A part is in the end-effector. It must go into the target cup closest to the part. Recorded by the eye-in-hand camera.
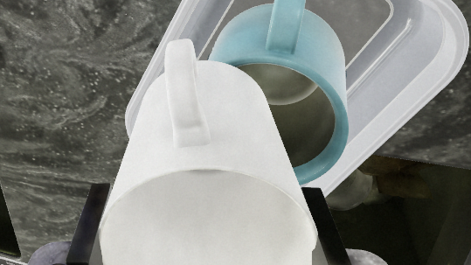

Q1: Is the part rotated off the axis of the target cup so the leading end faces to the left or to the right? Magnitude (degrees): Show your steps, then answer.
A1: Leading end at (204, 118)
50 mm back along its center line: (205, 185)
If it were straight, that would be at (175, 185)
The difference has a component of 28.7 px to the right
At about 2.5 px/mm, that's 28.7 / 2.5 = 11.5 mm
Its back end leans asin(11.5 / 50) = 13° that way, so its leading end points to the left
=> 13° left
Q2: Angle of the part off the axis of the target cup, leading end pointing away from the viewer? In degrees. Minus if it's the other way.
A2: +5
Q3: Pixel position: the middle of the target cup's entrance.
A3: (263, 128)
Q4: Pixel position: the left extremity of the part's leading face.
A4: (140, 106)
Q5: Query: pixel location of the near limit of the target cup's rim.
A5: (285, 66)
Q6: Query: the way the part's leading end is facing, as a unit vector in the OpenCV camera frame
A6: [0.04, -0.45, 0.89]
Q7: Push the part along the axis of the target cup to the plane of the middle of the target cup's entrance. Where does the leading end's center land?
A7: (207, 109)
